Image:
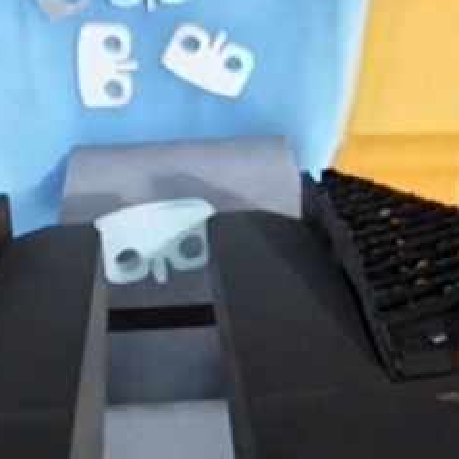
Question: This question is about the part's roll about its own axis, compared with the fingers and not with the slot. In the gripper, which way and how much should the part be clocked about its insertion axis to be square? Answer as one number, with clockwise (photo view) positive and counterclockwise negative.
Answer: 15°

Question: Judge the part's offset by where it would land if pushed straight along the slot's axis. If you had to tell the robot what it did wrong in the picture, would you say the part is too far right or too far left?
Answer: I'd say it's too far right.

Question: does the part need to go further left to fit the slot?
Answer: yes

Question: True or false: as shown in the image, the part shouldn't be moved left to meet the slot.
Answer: False

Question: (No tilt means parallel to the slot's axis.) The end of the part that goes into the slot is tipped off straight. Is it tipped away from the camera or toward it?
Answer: toward

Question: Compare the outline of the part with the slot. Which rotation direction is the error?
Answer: Counterclockwise

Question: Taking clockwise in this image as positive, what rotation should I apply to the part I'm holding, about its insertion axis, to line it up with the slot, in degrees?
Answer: +17°
